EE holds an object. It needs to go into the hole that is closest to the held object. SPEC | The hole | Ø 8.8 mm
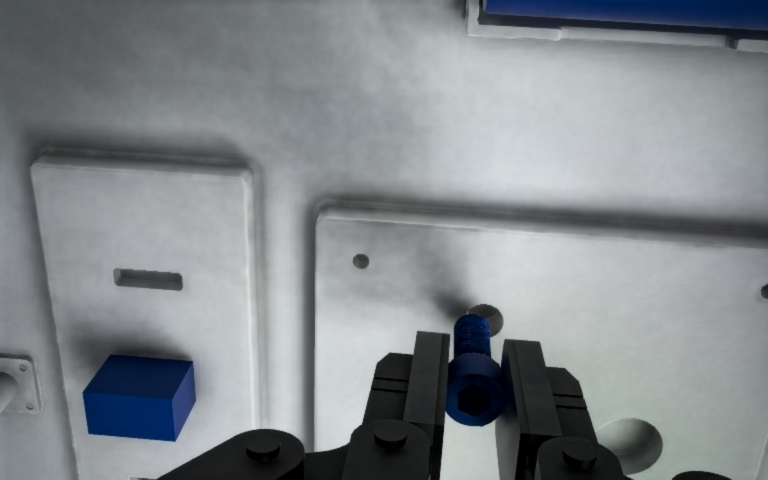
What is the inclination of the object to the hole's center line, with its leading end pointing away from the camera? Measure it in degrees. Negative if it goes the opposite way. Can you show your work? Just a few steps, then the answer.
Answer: If it were straight, the object would be seen about 31° from end-on
It's seen about 30° from end-on
Its tail end leans 31 - 30 = 1° towards the camera, so its leading end points away from the camera
Answer: 1

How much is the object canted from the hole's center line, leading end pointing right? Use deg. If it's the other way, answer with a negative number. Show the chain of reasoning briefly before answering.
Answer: Leading end at (471, 329)
20 mm back along its center line: (473, 377)
If it were straight, that would be at (472, 379)
The difference has a component of 0.8 px right
At about 4.9 px/mm, that's 0.8 / 4.9 = 0.2 mm
Its tail end leans asin(0.2 / 20) = 1° that way, so its leading end points left
Answer: -1

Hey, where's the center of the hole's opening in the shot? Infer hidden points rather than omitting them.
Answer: (483, 321)

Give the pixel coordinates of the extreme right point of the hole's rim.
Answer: (503, 321)

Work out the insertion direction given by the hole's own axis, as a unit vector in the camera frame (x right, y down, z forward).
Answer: [0.09, -0.41, 0.91]

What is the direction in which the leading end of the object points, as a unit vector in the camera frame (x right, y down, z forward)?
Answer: [0.08, -0.40, 0.91]

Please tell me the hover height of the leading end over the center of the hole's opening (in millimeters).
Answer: 3.8

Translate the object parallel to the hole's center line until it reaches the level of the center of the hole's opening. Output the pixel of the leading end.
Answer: (471, 320)

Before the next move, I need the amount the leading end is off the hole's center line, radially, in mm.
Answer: 2.8
